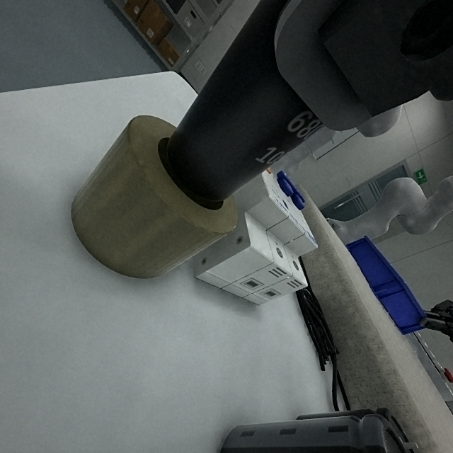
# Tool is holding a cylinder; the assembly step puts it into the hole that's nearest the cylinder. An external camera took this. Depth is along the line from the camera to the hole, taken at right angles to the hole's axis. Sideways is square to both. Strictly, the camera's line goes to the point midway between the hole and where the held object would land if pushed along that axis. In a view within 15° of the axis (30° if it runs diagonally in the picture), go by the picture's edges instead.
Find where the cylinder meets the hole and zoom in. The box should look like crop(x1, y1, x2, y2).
crop(140, 30, 370, 260)
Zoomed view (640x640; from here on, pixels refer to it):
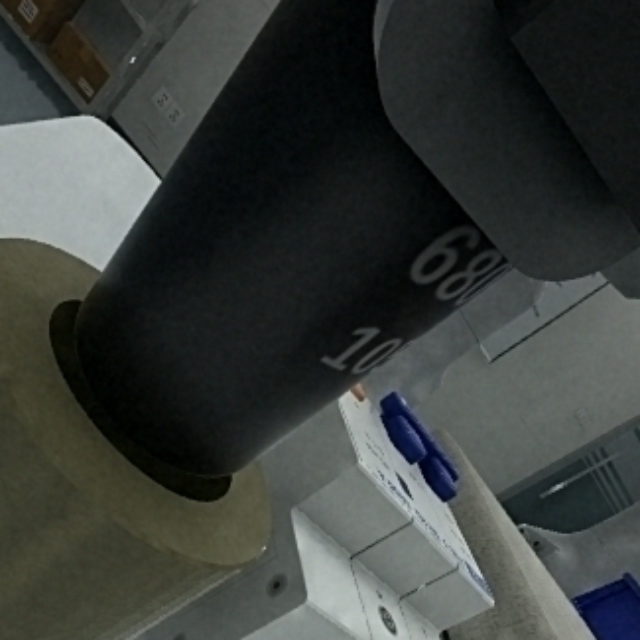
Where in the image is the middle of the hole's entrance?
[152, 400]
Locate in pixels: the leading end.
[174, 382]
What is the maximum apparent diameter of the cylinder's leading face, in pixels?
231 px
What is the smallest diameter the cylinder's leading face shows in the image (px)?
137 px
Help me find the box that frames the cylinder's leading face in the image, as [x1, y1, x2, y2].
[69, 288, 257, 481]
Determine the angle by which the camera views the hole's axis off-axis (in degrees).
66°
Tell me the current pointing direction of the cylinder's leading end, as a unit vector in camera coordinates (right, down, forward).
[-0.63, 0.38, 0.68]
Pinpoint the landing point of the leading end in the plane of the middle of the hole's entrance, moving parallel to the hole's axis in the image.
[153, 402]
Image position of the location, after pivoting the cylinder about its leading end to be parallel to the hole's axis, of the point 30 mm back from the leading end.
[359, 217]
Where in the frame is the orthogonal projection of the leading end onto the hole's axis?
[173, 381]
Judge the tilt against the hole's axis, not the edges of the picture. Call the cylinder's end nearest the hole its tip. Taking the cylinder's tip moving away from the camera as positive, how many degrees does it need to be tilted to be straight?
-16°
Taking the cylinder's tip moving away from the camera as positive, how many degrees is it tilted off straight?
16°
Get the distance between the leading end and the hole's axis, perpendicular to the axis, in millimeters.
0.2 mm
